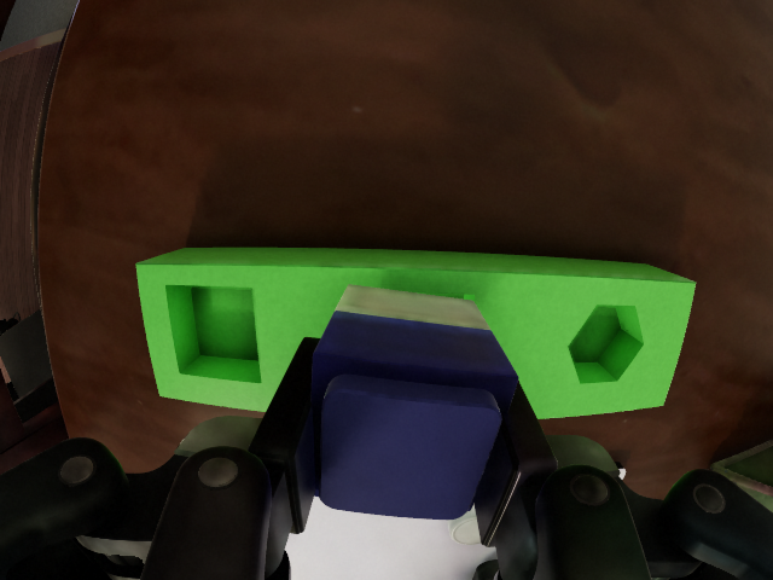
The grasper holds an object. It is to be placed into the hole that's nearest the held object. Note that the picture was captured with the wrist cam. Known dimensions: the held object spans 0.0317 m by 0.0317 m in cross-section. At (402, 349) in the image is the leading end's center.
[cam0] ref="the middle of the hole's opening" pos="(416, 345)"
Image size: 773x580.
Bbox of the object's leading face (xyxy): [338, 283, 473, 405]
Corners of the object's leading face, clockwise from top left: (347, 283), (473, 300), (450, 405), (338, 392)
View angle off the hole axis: 24°
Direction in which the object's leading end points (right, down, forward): [0.04, -0.28, 0.96]
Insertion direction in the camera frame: [0.03, -0.26, 0.97]
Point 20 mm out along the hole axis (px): (419, 375)
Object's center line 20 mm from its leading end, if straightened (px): (403, 388)
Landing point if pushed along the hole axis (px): (401, 324)
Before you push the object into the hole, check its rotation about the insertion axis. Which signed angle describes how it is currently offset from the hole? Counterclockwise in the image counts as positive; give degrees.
-6°
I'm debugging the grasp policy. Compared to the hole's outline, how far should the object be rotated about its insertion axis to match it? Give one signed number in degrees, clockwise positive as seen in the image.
-6°
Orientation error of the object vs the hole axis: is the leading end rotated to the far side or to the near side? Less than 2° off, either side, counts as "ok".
ok
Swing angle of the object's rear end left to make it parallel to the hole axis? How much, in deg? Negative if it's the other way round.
-1
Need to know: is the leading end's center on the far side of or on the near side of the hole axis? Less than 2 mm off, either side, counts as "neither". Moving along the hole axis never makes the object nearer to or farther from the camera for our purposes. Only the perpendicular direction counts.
Near side
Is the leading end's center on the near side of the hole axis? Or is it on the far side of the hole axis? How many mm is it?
7.6 mm to the near side
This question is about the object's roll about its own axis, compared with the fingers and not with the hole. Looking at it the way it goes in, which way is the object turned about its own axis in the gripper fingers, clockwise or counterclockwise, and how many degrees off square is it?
3° clockwise
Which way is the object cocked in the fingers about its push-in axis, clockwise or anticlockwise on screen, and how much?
clockwise, 3°
